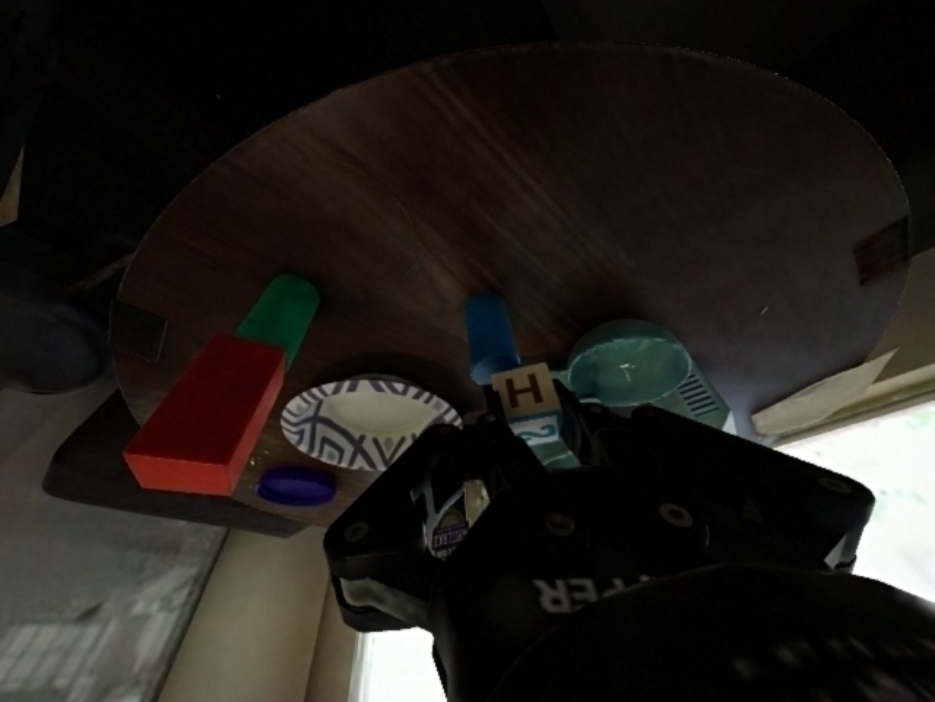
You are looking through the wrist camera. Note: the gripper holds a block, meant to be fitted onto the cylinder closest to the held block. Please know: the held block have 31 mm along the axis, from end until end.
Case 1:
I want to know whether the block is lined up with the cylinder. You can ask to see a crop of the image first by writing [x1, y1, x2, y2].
[450, 310, 600, 460]
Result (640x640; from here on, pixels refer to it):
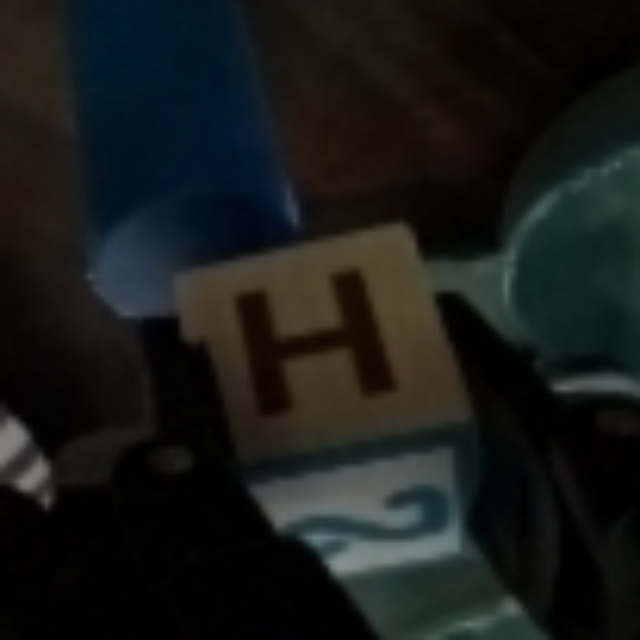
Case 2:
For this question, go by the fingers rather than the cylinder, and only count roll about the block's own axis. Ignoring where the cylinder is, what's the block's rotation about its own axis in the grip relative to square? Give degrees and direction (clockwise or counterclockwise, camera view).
12° counterclockwise
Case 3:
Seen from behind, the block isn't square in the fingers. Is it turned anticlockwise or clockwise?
anticlockwise
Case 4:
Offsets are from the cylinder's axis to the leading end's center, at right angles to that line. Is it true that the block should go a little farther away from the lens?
No
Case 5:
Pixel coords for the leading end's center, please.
(300, 313)
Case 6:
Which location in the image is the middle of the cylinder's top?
(197, 263)
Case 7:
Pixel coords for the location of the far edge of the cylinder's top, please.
(213, 326)
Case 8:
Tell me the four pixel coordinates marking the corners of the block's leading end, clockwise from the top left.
(167, 270), (406, 216), (421, 353), (209, 398)
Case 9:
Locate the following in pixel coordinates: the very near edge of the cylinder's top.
(179, 193)
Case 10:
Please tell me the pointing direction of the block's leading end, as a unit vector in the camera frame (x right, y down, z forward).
[-0.07, -0.70, 0.71]
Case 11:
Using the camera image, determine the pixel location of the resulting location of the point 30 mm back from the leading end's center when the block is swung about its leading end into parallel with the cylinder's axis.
(351, 516)
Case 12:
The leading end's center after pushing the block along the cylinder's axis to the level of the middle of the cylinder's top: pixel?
(289, 266)
